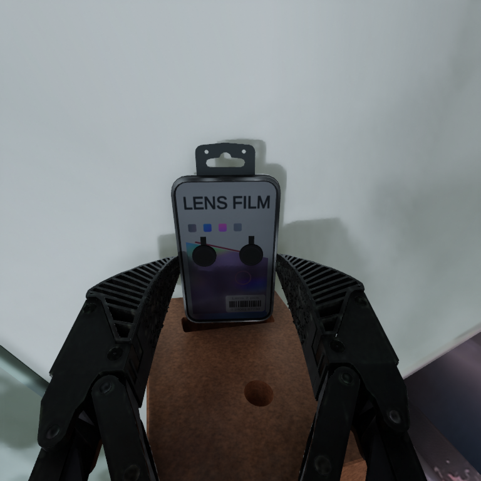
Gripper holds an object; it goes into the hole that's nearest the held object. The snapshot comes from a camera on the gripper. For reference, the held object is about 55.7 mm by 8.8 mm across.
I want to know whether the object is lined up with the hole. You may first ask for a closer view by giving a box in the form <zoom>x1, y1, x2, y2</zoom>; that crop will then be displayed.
<zoom>80, 60, 380, 360</zoom>
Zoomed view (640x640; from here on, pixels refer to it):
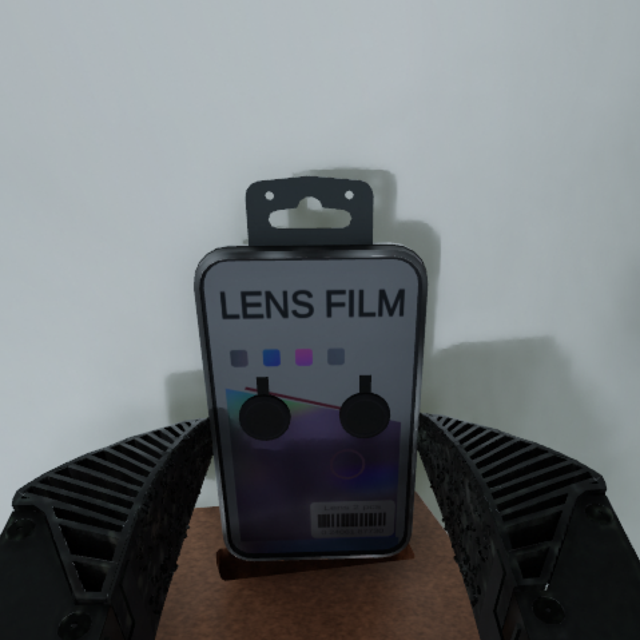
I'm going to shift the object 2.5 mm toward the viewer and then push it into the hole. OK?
Not yet. That move goes the wrong way. Swing the object's rear end 6° to the right and 5° away from the viewer, pivoting on its leading end. Twist it 15° anticlockwise, as seen from its rear end. Move the object 2.5 mm away from the viewer. Then slide it straight in.
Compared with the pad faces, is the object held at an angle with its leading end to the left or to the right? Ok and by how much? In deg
0°
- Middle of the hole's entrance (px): (317, 553)
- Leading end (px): (318, 552)
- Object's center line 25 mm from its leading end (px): (316, 484)
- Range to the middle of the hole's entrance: 19.1 cm
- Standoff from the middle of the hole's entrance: 2.7 mm
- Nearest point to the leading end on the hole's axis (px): (318, 546)
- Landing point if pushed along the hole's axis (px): (317, 559)
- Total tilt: 8°
